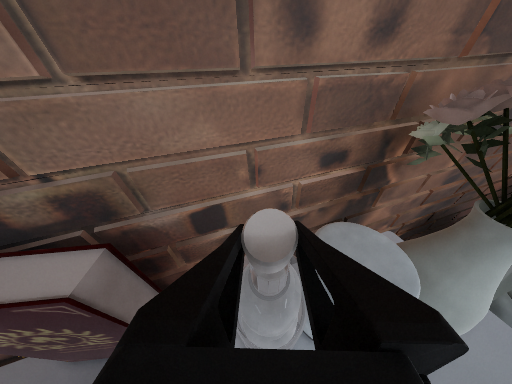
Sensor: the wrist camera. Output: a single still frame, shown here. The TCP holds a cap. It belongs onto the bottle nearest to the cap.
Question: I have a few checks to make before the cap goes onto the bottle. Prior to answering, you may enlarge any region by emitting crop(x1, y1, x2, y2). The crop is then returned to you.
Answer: crop(210, 170, 340, 300)
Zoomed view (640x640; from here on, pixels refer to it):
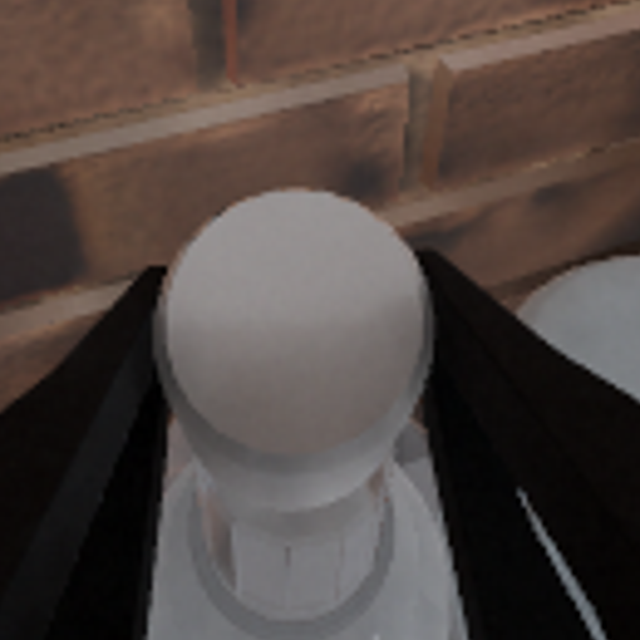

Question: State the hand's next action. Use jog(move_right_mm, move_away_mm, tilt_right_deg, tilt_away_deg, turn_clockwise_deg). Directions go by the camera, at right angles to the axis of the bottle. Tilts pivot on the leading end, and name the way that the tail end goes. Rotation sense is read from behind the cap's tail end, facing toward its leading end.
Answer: jog(0.3, -6.0, 0, 17, 0)

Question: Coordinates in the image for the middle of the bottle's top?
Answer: (291, 440)

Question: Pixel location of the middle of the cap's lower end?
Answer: (290, 375)

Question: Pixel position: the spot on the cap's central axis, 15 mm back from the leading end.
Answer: (291, 346)

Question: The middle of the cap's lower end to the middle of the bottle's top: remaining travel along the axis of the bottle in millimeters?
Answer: 8.4 mm

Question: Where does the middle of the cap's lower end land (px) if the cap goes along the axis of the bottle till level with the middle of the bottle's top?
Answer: (290, 404)

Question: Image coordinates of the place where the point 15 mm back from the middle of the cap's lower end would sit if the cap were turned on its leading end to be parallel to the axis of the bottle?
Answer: (291, 317)
